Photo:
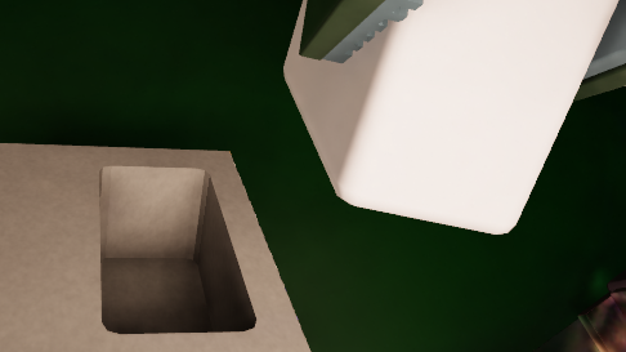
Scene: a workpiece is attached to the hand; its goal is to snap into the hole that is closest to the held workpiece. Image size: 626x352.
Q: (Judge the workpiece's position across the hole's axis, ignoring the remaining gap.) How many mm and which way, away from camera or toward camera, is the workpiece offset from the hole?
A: 10.0 mm toward the camera.
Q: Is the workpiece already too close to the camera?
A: Yes
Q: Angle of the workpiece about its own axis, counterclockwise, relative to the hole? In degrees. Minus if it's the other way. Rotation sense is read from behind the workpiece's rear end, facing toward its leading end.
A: -8
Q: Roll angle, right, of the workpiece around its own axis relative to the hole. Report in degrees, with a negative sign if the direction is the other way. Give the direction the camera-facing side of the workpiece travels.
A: -8
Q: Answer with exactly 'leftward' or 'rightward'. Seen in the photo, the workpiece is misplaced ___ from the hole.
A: rightward
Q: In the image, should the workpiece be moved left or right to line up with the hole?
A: Left
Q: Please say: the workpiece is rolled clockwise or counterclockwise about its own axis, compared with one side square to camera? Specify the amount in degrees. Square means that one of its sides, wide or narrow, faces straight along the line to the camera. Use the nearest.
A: Counterclockwise, 21 degrees
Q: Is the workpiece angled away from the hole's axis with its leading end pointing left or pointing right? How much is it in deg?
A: Left, 6 degrees
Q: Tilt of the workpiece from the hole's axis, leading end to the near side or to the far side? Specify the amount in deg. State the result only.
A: Near side, 4 degrees
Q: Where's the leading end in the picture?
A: (370,144)
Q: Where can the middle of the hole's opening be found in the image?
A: (165,234)
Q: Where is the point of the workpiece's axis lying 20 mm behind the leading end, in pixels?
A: (408,36)
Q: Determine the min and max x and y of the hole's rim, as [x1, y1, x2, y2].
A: [98, 165, 260, 334]
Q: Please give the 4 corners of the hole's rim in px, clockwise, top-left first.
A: (98,165), (207,168), (260,331), (101,334)
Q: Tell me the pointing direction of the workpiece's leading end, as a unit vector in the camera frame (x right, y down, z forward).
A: [-0.24, 0.91, 0.34]
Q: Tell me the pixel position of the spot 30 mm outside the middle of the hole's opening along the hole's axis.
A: (180,106)
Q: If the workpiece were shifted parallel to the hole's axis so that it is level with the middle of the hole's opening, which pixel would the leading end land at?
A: (333,295)
